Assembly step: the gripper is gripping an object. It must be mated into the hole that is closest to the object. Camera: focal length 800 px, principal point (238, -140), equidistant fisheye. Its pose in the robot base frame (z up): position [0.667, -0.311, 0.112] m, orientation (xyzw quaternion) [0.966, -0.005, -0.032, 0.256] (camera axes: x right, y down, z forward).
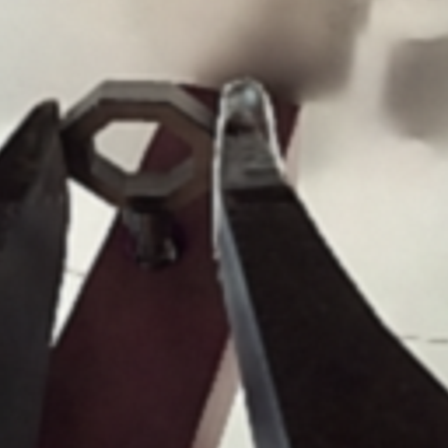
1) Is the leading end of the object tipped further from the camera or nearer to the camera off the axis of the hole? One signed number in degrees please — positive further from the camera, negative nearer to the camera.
-6
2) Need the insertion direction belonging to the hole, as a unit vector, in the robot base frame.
[0.00, -1.00, 0.00]
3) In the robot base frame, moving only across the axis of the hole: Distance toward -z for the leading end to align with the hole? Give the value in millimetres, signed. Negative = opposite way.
7
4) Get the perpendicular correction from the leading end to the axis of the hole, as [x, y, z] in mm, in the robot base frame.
[-1.3, 0.0, -7.3]
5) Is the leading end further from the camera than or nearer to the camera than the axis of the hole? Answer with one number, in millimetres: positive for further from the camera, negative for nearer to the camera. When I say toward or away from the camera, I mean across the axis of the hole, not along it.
-7
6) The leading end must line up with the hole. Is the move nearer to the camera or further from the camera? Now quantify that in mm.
7 mm further
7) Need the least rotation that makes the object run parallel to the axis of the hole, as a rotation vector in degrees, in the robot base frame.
[7, 0, 0]
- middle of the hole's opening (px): (156, 241)
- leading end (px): (156, 265)
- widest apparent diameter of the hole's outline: 61 px
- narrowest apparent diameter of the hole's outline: 49 px
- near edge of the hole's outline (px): (161, 266)
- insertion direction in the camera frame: [0.02, 0.87, 0.49]
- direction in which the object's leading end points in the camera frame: [0.01, 0.92, 0.39]
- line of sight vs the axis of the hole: 34°
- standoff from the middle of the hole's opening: 4 mm
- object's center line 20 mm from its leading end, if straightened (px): (142, 191)
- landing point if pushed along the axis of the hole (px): (158, 278)
